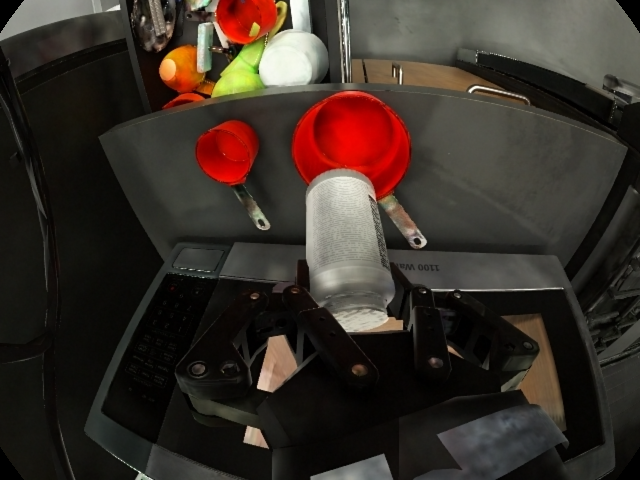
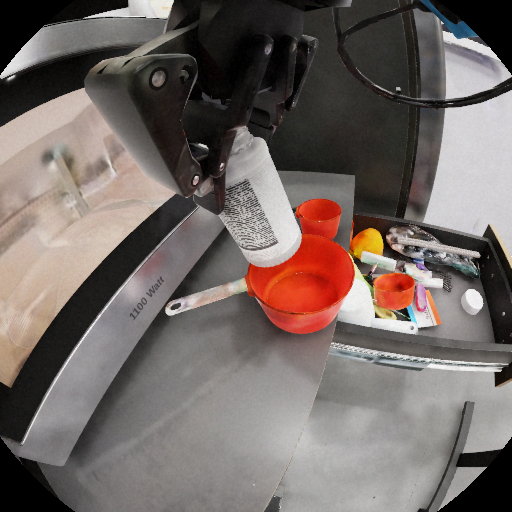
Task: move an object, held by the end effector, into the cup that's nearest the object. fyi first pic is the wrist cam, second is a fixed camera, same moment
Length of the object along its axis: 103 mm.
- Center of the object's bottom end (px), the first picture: [340, 192]
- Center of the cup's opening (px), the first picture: [351, 154]
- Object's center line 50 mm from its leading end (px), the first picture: [345, 245]
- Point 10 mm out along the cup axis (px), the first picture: [351, 160]
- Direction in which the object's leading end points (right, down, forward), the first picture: [-0.03, -0.81, 0.59]
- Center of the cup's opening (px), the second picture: [300, 267]
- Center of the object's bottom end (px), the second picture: [273, 245]
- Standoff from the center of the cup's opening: 13 mm
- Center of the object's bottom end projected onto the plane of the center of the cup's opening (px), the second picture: [275, 256]
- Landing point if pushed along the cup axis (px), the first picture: [341, 183]
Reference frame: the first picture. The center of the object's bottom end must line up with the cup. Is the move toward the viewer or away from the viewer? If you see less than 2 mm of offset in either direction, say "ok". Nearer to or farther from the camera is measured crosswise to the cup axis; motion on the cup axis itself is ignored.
Toward
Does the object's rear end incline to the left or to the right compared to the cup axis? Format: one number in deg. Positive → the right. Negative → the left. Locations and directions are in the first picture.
9
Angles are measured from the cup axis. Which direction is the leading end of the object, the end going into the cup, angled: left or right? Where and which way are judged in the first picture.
left
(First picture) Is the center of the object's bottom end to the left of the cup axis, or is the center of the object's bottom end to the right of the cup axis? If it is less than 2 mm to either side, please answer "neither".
Left
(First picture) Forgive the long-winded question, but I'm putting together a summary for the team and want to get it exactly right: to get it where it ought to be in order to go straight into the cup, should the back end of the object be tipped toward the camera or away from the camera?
Toward
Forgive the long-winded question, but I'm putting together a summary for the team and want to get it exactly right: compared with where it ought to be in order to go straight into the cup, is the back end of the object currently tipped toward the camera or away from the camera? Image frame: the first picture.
Away
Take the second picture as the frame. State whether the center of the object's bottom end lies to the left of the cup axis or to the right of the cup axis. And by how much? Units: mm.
Left, 21 mm
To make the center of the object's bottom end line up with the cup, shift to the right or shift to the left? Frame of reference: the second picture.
Right
